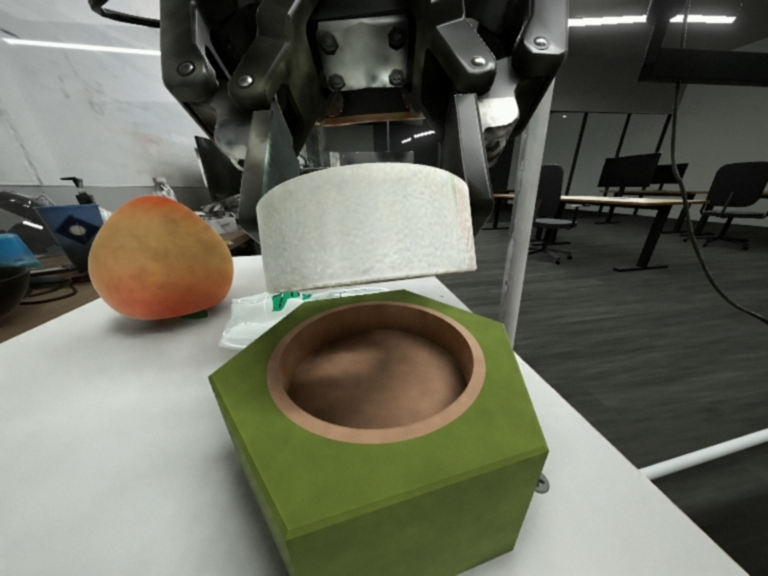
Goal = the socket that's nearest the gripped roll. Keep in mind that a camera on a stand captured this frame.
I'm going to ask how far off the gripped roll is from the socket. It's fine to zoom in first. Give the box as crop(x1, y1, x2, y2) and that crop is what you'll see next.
crop(130, 80, 550, 500)
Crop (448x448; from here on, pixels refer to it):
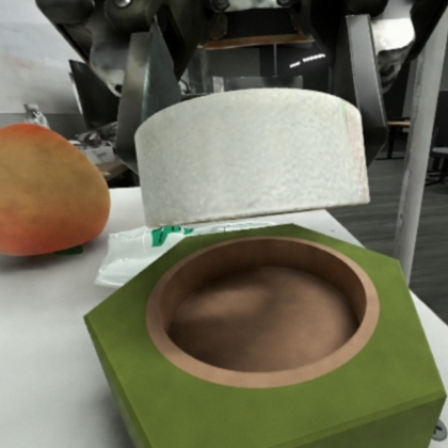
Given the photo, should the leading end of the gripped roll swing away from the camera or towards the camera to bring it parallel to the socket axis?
away
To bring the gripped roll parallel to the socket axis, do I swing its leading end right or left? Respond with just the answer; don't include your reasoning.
left
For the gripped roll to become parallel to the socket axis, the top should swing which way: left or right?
right
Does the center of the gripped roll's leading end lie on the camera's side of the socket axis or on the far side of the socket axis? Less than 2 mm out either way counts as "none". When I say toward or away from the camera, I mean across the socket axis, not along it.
none
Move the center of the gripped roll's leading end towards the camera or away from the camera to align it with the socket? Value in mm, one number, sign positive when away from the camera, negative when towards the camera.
-0.3
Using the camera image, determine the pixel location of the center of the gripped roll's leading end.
[259, 216]
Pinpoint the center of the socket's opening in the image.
[263, 282]
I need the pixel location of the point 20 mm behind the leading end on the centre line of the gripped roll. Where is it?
[251, 140]
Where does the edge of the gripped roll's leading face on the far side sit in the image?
[262, 216]
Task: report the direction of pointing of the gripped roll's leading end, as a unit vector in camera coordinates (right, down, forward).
[0.11, 0.99, 0.02]
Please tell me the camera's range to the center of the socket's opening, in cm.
7.8 cm
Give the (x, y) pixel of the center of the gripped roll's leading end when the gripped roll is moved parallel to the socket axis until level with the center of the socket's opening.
[262, 282]
